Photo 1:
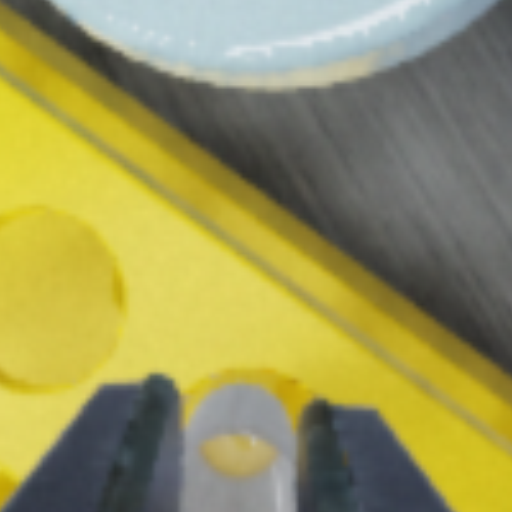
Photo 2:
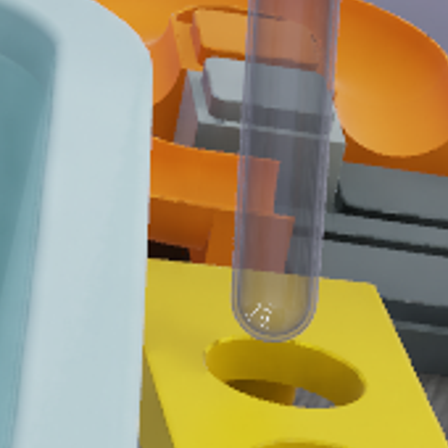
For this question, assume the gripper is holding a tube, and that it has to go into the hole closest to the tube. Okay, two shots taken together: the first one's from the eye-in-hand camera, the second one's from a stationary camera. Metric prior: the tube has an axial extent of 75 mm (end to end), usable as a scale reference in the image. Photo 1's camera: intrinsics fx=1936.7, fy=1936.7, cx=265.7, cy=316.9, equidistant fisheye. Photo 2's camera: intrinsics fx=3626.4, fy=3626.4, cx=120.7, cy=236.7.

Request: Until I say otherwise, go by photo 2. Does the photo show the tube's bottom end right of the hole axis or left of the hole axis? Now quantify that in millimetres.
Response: 2.6 mm left
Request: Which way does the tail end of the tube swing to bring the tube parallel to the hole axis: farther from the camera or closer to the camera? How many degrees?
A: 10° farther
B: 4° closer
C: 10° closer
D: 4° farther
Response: B
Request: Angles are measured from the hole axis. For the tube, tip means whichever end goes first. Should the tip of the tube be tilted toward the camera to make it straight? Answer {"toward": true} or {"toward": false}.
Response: {"toward": false}
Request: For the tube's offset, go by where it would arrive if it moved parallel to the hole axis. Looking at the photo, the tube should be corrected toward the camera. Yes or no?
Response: No
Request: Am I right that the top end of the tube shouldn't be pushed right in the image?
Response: No
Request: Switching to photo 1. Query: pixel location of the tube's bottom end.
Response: (240, 430)
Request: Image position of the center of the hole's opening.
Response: (248, 462)
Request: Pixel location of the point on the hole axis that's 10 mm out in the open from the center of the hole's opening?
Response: (235, 472)
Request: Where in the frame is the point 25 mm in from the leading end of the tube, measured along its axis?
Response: (239, 448)
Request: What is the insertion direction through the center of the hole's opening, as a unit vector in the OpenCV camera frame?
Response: [0.14, -0.04, 0.99]
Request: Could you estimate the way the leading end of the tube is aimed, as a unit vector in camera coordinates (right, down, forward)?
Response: [-0.01, -0.02, 1.00]
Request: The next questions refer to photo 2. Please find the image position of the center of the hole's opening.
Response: (285, 371)
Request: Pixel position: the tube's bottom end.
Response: (271, 340)
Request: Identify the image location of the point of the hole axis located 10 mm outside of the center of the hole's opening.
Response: (299, 303)
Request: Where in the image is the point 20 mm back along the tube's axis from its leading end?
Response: (281, 195)
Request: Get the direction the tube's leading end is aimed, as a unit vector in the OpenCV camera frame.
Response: [-0.05, 0.95, 0.29]
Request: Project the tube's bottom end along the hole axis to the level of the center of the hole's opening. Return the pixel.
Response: (263, 376)
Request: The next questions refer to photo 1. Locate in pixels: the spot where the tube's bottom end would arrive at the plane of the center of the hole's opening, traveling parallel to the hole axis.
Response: (247, 426)
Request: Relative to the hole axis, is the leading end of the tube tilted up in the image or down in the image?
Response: down
